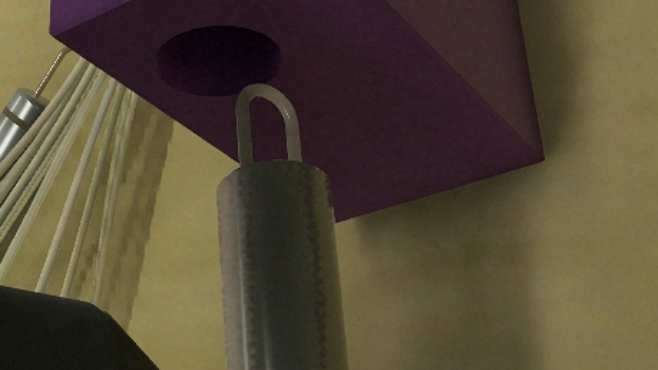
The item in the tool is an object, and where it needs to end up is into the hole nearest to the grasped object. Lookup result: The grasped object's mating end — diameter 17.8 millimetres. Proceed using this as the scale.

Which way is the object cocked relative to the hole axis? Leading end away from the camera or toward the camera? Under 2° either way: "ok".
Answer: ok
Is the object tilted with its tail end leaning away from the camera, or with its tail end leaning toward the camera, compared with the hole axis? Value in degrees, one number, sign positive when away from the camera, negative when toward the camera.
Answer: -0.6
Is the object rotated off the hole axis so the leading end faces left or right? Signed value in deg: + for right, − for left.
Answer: -1.2
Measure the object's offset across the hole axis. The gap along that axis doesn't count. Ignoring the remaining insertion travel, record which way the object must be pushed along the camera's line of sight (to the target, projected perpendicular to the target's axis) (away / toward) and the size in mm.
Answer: Toward, 3.5 mm
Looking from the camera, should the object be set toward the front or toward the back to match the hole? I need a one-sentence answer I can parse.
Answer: It should be set toward the front.
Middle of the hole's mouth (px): (217, 62)
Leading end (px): (265, 85)
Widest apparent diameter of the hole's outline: 129 px
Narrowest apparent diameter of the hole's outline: 71 px
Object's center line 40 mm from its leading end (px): (283, 315)
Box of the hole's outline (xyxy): [154, 25, 282, 96]
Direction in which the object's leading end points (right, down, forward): [-0.01, -0.88, 0.47]
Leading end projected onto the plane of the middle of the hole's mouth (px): (264, 72)
